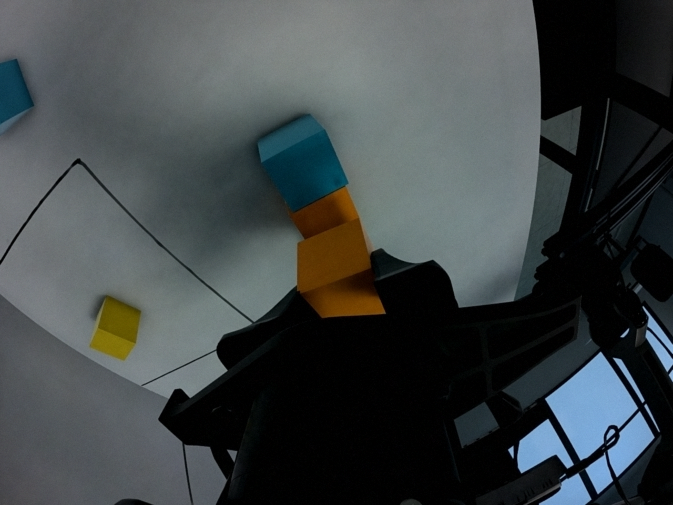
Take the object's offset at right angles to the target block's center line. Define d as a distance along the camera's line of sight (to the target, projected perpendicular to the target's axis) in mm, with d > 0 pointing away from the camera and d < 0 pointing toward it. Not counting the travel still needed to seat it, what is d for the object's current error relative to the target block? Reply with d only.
6
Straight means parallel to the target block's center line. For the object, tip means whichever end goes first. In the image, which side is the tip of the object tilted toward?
Right
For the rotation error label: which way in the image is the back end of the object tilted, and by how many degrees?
Left, 11°
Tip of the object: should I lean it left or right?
Left.
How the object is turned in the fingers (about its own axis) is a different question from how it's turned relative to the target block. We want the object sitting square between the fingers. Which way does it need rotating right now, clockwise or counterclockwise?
It needs rotating clockwise, by 2°.
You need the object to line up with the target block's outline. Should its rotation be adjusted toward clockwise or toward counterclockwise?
It should be adjusted toward clockwise.
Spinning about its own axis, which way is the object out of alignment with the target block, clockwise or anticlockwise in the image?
It's out anticlockwise.
